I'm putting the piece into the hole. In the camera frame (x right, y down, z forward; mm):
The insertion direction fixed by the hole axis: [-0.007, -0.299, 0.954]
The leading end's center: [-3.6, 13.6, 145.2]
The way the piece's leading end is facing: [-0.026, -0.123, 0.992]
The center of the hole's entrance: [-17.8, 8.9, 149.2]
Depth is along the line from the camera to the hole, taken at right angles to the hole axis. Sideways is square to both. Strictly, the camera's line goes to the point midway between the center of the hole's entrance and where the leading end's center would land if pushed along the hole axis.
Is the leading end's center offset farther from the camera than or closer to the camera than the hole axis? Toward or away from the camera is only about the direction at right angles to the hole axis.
farther
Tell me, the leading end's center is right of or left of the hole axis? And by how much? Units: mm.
15 mm right
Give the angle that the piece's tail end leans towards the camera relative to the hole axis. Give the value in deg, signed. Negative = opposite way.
10.4
